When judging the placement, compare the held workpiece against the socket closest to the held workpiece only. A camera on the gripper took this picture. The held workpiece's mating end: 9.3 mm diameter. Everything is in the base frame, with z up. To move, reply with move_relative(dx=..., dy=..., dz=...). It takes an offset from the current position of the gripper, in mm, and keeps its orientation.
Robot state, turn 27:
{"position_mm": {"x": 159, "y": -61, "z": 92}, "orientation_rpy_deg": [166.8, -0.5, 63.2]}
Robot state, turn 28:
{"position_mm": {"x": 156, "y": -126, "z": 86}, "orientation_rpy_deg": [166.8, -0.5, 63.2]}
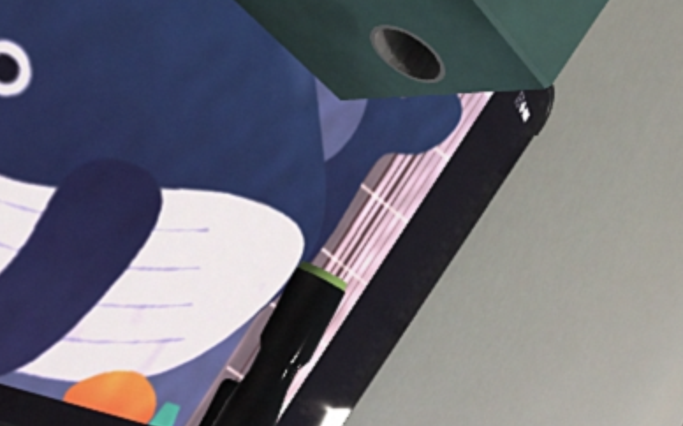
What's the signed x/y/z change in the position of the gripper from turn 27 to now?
{"x": -3, "y": -65, "z": -6}
